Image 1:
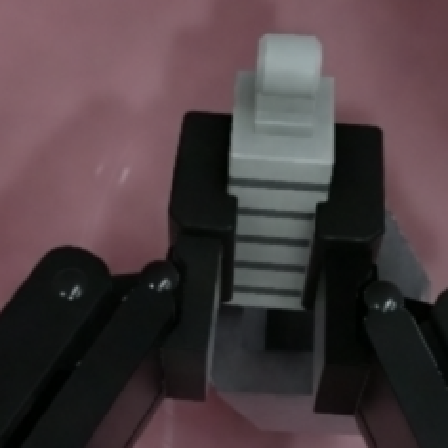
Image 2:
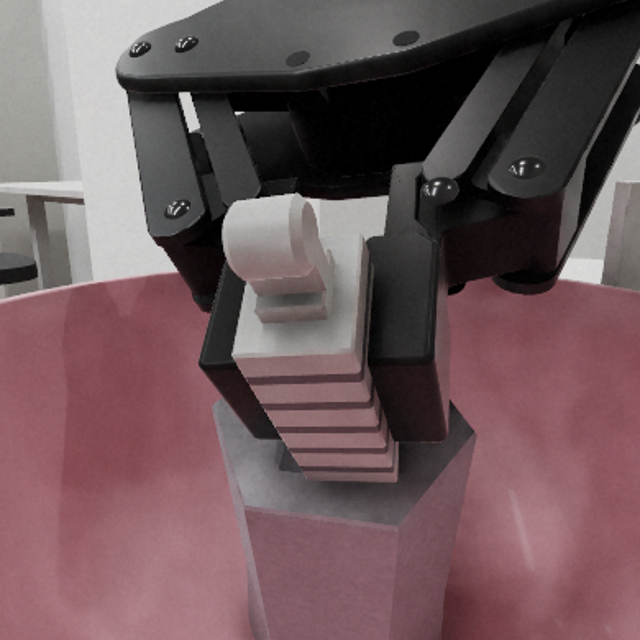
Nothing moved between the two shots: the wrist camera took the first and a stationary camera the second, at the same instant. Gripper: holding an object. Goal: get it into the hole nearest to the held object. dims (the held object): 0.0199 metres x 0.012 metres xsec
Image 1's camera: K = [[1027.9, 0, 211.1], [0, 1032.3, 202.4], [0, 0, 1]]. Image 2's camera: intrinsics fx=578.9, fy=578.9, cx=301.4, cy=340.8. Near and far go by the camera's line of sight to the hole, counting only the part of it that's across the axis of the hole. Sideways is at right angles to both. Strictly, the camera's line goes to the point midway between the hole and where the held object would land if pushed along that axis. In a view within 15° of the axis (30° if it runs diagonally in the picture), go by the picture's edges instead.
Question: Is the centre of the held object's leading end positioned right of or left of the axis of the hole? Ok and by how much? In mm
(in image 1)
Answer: Left, 1.3 mm
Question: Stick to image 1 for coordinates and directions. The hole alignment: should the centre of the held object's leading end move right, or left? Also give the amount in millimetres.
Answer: Right, 1.3 mm
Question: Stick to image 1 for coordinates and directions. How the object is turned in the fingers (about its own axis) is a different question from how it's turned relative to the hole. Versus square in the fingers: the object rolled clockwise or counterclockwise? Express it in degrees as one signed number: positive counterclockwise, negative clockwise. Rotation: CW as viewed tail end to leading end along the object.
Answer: 1
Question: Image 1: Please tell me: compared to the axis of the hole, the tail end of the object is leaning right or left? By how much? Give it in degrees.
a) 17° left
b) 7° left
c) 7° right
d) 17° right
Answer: d
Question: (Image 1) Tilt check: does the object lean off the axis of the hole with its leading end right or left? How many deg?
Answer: Left, 17°
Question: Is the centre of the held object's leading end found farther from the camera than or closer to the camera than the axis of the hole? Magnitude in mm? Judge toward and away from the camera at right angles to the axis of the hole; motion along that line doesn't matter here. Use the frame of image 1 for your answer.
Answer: Farther, 3.9 mm
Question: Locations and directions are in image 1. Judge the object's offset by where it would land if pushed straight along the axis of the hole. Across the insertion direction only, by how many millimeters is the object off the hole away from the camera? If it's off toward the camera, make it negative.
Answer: +3.9 mm
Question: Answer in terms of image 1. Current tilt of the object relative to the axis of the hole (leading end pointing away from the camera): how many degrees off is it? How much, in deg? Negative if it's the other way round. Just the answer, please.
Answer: -14
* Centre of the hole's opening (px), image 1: (291, 277)
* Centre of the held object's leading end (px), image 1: (268, 247)
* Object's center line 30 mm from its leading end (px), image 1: (284, 102)
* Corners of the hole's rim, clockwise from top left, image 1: (249, 205), (341, 206), (336, 353), (240, 349)
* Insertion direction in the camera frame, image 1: [0.18, 0.31, 0.93]
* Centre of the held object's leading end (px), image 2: (356, 411)
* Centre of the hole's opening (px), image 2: (338, 417)
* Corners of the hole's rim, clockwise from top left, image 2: (307, 364), (390, 372), (378, 482), (278, 470)
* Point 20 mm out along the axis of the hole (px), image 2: (336, 308)
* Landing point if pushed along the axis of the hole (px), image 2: (355, 434)
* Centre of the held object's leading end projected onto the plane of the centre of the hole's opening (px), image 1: (272, 257)
